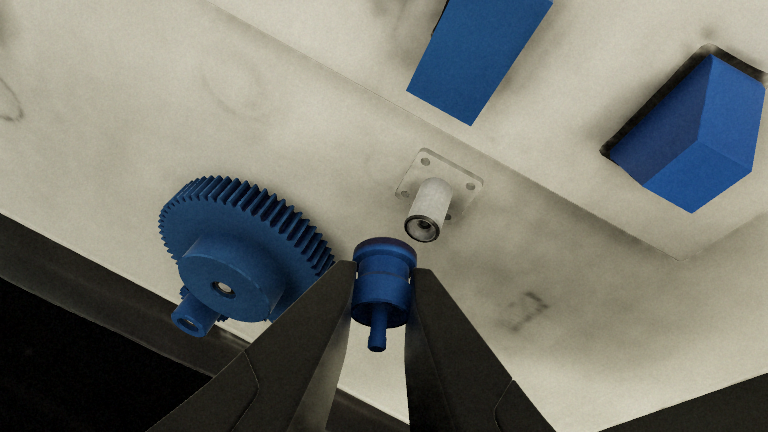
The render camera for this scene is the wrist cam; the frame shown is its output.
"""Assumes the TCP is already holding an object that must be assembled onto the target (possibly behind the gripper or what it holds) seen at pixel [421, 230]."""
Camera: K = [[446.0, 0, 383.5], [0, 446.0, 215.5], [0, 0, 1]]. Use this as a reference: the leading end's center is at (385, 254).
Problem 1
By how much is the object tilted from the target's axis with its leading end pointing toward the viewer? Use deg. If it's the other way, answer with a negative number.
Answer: 5
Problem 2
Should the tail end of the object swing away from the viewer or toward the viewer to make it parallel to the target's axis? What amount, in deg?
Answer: 5 degrees toward
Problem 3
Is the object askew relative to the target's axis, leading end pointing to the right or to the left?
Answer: Left
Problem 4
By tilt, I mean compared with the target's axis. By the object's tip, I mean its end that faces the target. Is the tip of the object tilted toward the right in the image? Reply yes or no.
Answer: no
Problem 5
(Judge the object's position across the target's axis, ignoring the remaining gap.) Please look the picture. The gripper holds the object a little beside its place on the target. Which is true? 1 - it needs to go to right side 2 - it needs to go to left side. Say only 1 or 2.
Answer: 1
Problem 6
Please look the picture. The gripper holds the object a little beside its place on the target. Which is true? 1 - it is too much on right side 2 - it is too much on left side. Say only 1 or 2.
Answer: 2
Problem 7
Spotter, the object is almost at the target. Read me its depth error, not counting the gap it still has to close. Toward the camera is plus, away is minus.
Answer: -4.4 mm
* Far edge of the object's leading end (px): (378, 270)
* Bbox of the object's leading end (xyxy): [353, 235, 417, 271]
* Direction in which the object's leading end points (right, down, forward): [0.08, -0.78, 0.62]
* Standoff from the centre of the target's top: 7.0 mm
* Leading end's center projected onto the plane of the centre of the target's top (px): (394, 233)
